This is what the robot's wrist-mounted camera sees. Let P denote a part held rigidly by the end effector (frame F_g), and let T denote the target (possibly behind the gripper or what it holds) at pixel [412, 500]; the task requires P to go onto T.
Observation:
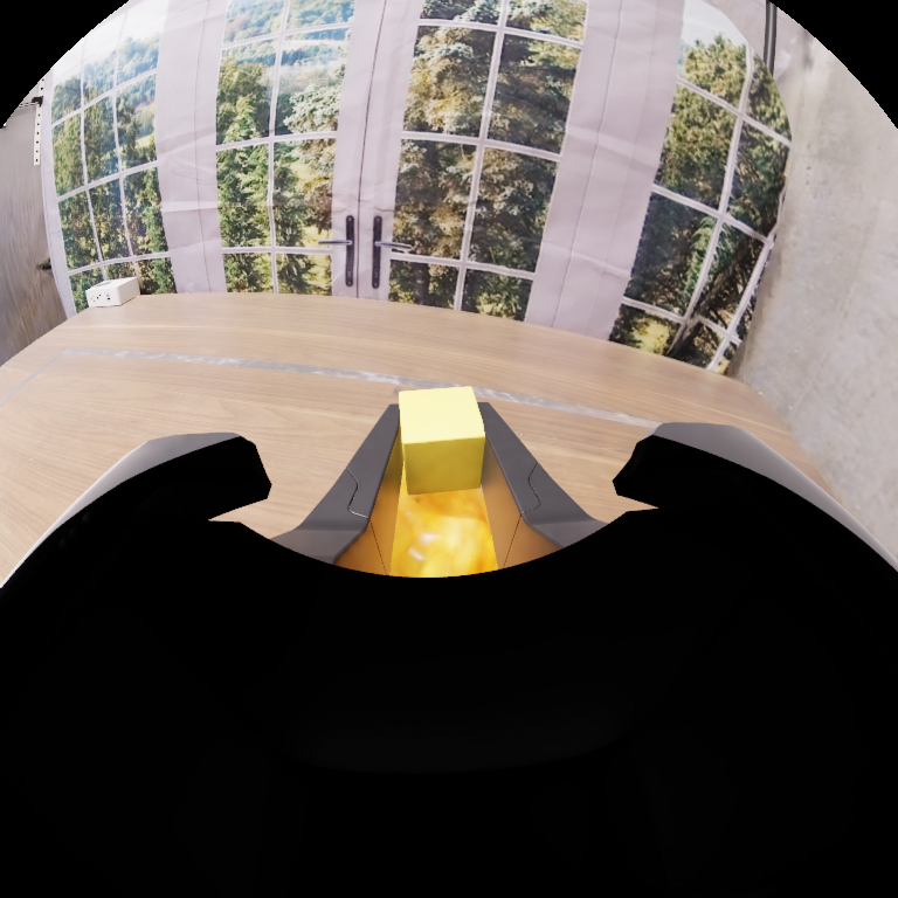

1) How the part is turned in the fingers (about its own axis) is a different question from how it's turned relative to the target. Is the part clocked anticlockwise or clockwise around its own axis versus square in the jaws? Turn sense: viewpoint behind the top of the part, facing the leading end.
Anticlockwise

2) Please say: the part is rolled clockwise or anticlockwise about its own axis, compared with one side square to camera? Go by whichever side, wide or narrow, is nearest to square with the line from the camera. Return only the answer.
Anticlockwise

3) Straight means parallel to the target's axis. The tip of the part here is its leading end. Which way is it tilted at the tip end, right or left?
right

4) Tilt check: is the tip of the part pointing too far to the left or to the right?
right

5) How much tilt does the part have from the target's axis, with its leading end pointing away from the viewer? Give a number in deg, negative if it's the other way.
6

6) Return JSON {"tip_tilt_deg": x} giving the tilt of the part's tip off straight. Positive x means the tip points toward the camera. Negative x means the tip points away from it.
{"tip_tilt_deg": -6}

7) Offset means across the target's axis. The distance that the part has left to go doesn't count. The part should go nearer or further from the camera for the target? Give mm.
Nearer, 8.6 mm.

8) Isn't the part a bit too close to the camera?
No
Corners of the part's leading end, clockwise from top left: (403, 444), (468, 438), (481, 489), (407, 496)
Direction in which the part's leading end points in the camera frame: [-0.02, 0.70, 0.71]
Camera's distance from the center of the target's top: 13.5 cm
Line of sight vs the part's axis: 42°
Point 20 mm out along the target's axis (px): (416, 458)
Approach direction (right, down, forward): [-0.12, 0.76, 0.64]
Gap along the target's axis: 10.6 mm
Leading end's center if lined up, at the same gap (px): (414, 479)
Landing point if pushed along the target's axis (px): (437, 486)
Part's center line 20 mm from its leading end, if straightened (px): (446, 419)
